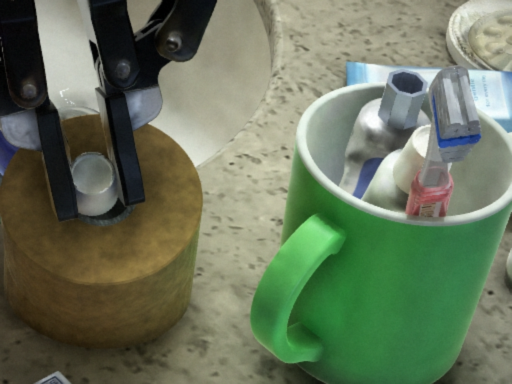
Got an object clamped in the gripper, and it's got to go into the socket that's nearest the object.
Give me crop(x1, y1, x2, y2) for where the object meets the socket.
crop(40, 120, 170, 250)
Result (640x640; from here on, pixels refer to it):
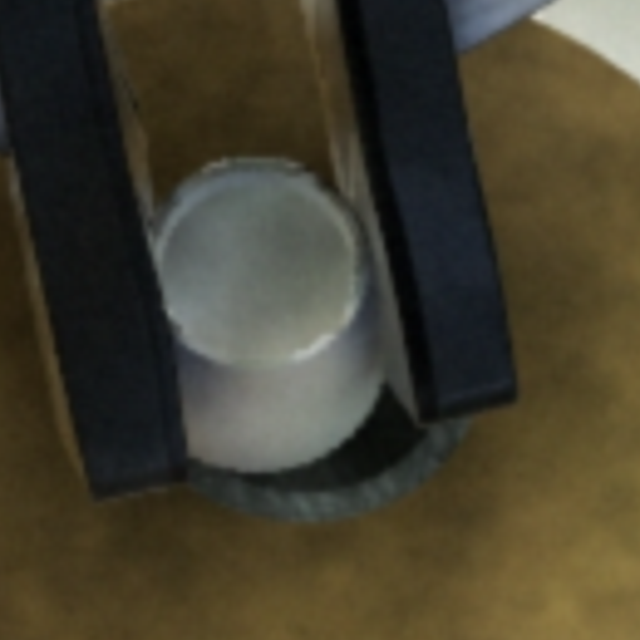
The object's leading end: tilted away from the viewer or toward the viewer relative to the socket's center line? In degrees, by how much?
away, 13°
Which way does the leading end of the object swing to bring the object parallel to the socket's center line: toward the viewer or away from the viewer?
toward
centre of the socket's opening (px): (304, 371)
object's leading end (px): (255, 349)
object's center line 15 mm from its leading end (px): (257, 274)
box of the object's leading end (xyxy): [122, 227, 388, 474]
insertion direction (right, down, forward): [-0.10, 0.53, 0.84]
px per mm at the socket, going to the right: 14.5
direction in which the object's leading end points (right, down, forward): [-0.12, 0.33, 0.94]
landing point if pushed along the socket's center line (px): (256, 374)
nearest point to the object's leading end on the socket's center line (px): (304, 347)
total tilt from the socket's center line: 13°
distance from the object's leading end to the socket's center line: 3.3 mm
